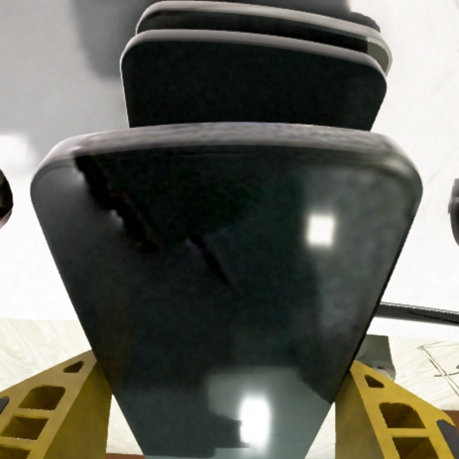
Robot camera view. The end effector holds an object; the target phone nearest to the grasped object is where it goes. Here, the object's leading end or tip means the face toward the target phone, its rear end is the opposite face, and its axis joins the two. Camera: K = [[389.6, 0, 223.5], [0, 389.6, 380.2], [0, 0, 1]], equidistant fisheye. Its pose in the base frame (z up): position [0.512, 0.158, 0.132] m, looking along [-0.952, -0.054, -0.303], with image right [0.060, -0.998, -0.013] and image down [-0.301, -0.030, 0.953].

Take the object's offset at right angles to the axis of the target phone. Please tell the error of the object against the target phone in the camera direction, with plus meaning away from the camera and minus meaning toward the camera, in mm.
-4.5 mm

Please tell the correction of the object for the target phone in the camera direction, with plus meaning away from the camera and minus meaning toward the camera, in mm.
+4.5 mm

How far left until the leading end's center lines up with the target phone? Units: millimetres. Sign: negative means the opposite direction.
-3.9

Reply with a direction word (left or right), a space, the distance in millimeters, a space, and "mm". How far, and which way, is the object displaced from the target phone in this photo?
left 3.9 mm

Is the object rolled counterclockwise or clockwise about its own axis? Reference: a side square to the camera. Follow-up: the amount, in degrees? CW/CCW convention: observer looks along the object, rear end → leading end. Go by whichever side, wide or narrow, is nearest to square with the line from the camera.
Counterclockwise, 1.2 degrees

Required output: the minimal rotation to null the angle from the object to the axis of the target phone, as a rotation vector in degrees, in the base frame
[2, -14, 0]

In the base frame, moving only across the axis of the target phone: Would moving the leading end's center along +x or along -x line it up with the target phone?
-x

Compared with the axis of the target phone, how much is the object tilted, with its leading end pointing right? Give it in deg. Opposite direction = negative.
0.9

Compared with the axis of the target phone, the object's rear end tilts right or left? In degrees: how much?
Left, 0.9 degrees

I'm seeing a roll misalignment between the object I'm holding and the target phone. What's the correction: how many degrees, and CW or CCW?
3.8° CW

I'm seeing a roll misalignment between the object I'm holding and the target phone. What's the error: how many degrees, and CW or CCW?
3.8° CCW

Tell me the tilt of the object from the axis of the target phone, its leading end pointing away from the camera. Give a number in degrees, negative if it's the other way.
14.0

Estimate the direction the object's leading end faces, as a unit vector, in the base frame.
[-0.24, -0.03, -0.97]
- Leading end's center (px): (224, 356)
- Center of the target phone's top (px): (236, 231)
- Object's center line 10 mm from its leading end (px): (223, 383)
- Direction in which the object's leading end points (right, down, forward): [0.03, -0.85, 0.52]
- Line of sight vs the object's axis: 54.8 degrees
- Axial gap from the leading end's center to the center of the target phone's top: 54.7 mm
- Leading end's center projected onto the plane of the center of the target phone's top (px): (226, 224)
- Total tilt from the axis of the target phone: 14.1 degrees
